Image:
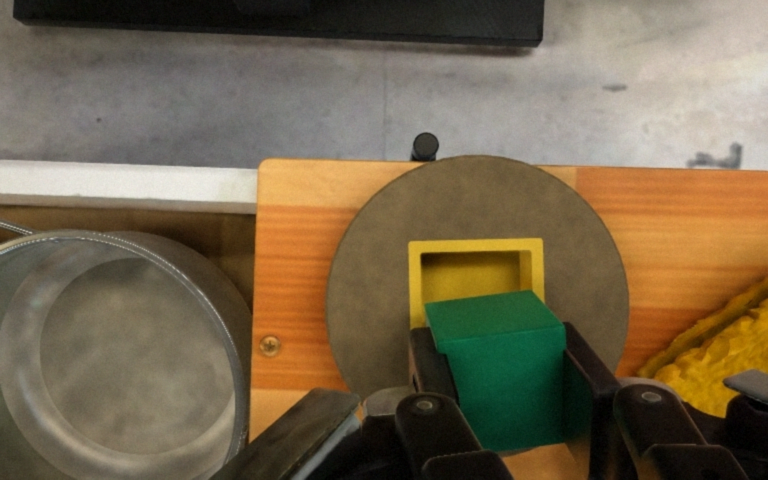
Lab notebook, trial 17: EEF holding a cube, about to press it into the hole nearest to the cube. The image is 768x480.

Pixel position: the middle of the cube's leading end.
[482, 346]
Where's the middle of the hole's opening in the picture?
[477, 306]
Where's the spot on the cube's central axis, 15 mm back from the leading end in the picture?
[493, 368]
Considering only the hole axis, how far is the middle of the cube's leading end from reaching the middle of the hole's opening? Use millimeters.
Unclear when looking along the axis: probably 4 to 25 mm. A look from the side would settle it.
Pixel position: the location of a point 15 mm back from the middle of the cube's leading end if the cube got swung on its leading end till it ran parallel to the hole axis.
[491, 355]
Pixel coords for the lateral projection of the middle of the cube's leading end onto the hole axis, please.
[482, 309]
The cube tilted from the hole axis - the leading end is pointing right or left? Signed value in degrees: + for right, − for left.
-3
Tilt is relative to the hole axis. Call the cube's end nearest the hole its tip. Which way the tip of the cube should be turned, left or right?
It should be turned to the right.
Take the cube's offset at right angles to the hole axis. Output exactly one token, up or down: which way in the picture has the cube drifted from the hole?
down
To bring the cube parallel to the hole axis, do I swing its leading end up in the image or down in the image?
Down
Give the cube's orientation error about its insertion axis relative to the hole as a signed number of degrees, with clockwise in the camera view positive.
-6°
